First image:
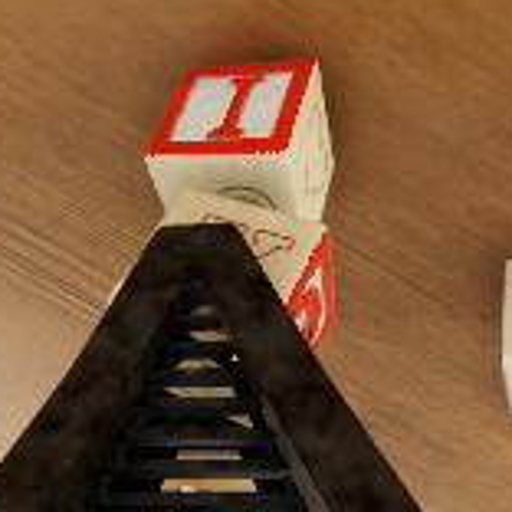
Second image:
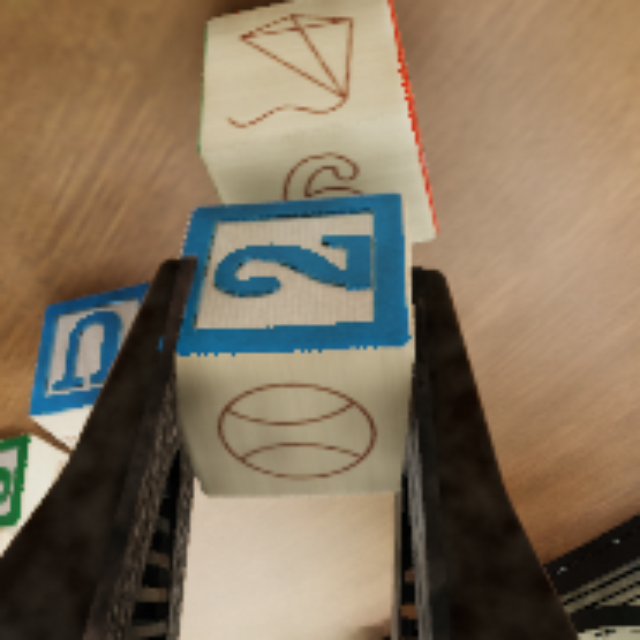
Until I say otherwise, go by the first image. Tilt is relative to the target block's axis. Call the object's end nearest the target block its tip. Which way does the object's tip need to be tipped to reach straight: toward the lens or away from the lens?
Away from the lens, by 8°.

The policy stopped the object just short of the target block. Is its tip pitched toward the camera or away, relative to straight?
Its tip is pitched toward the camera.

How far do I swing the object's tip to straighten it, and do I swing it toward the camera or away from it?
8°, away from the camera

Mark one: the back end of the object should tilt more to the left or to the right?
right

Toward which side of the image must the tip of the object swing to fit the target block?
Left

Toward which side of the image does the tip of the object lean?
Right

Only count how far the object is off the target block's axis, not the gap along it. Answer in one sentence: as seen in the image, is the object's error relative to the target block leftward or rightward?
Its error is rightward.

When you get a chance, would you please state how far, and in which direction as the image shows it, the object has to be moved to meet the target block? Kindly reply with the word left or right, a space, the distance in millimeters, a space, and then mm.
left 9.5 mm

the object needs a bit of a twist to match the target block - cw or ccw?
ccw
